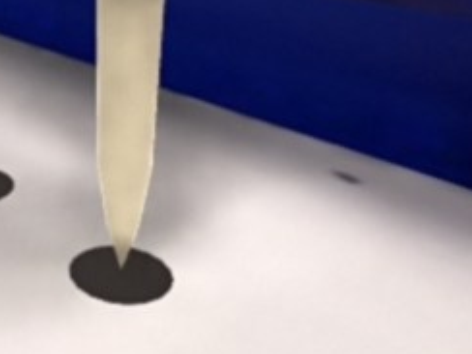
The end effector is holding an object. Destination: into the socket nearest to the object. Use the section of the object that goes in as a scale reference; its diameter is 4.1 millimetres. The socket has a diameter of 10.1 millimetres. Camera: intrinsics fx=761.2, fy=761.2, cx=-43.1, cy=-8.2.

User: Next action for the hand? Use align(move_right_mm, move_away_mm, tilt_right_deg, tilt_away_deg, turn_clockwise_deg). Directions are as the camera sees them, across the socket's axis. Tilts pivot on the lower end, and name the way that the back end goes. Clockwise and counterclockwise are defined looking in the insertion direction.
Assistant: align(-0.1, -0.1, 0, 0, 0)
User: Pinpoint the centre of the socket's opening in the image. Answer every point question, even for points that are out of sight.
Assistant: (120, 273)
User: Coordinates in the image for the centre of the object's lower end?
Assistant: (121, 269)
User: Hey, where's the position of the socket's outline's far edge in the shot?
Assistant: (121, 245)
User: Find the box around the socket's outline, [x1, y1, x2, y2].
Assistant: [68, 245, 173, 305]
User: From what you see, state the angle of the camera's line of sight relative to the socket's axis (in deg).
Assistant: 57°
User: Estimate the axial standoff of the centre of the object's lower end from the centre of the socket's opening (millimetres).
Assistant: 0.4 mm
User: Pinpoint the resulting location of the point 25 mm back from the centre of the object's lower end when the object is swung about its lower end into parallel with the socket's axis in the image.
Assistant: (126, 27)
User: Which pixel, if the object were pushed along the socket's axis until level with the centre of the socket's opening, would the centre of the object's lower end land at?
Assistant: (121, 273)
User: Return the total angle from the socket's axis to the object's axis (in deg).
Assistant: 0°
